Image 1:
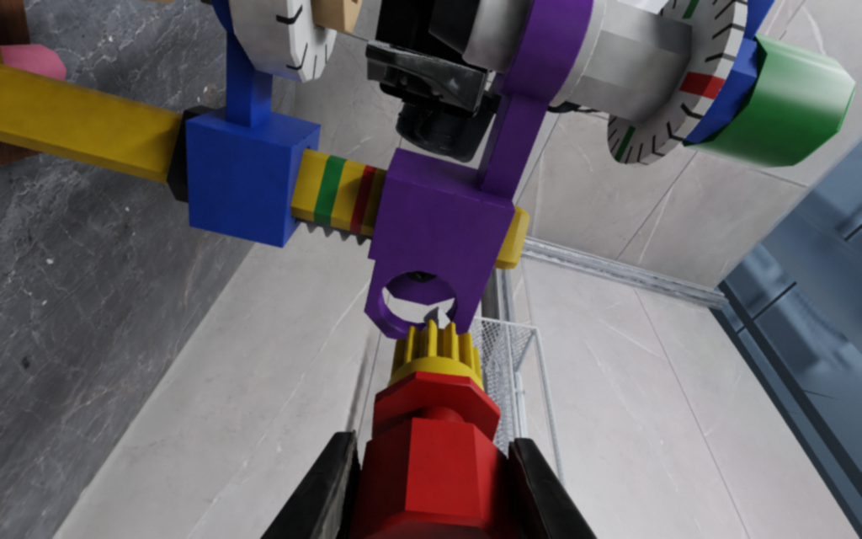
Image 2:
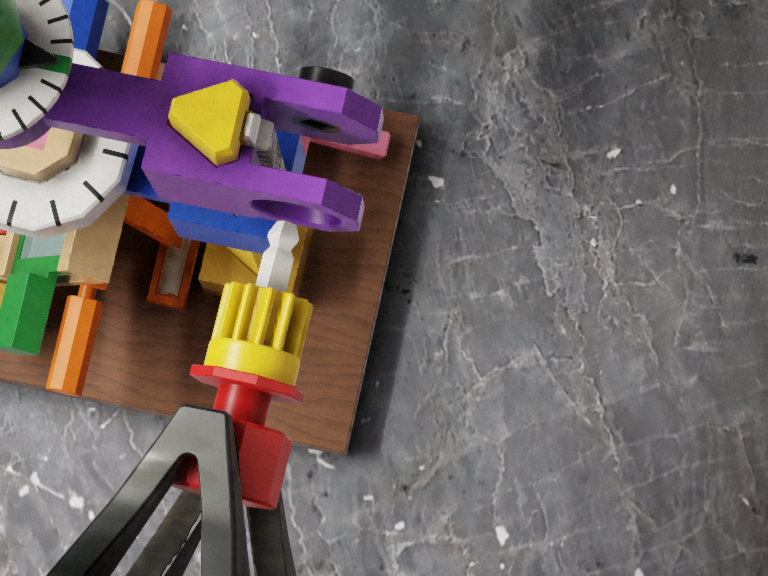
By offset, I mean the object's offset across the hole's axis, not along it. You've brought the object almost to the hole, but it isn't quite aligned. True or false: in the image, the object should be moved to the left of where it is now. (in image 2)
False
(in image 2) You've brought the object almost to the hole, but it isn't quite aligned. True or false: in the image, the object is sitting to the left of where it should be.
True
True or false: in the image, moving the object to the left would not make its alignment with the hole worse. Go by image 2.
False
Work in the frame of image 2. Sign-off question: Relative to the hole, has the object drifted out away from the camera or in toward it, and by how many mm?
In toward the camera, 6.9 mm
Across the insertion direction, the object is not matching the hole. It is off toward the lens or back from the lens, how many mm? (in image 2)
Toward the lens, 6.9 mm.
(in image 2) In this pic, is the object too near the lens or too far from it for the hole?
Too near
